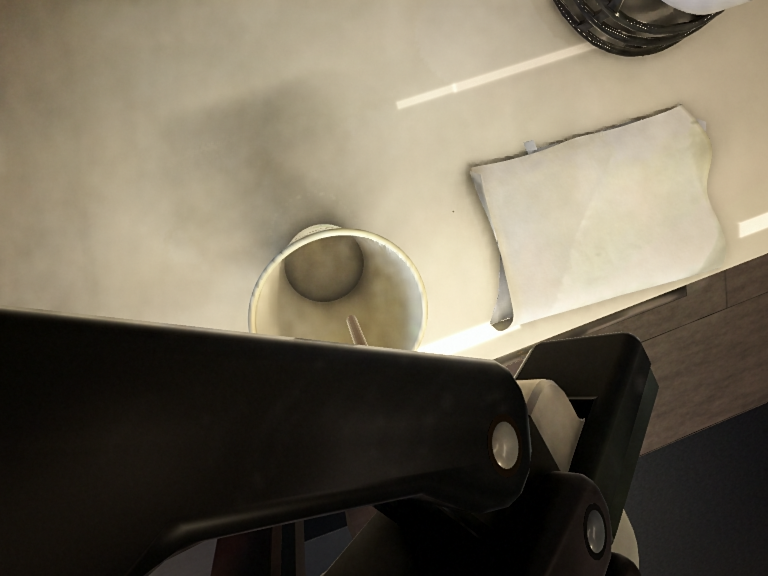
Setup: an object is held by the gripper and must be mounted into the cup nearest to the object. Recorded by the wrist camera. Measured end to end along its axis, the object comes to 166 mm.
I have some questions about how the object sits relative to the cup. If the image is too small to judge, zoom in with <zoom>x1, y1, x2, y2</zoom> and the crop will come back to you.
<zoom>160, 130, 500, 470</zoom>
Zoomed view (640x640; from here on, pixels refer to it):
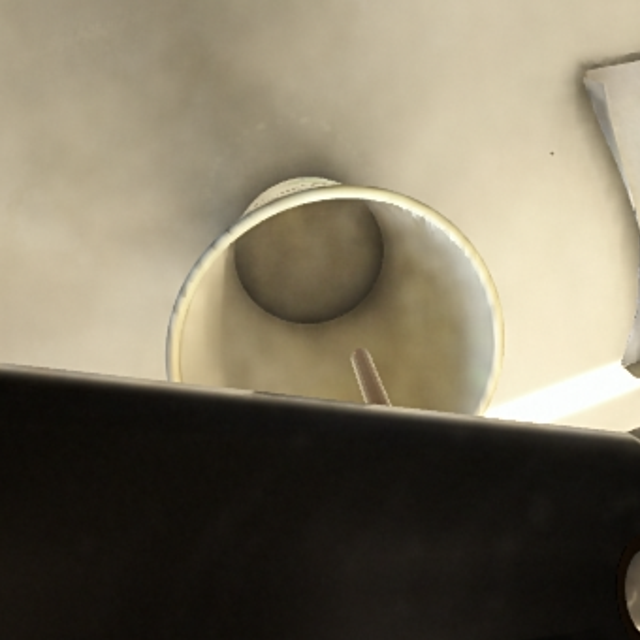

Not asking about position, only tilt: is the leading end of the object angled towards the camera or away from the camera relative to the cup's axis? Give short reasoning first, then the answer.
If it were straight, the object would be seen about 22° from end-on
It's seen about 15° from end-on
Its rear end leans 22 - 15 = 7° towards the camera, so its leading end points away from the camera
Answer: Away

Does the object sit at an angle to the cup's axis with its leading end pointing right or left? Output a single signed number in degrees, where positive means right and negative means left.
0

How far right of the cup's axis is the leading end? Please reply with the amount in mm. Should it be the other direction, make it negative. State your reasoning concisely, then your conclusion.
Leading end at (360, 356), cup at (341, 354)
Gap along the axis ≈ 5.7 mm
Pushed straight in, it lands at (357, 348)
Its miss has a component of 16.8 px right
Scale that way ≈ 3.84 px/mm
Offset = 16.8 / 3.84 = 4.4 mm
Answer: 4.4
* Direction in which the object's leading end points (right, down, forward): [-0.16, -0.17, 0.97]
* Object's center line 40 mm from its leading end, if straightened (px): (385, 421)
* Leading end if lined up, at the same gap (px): (343, 362)
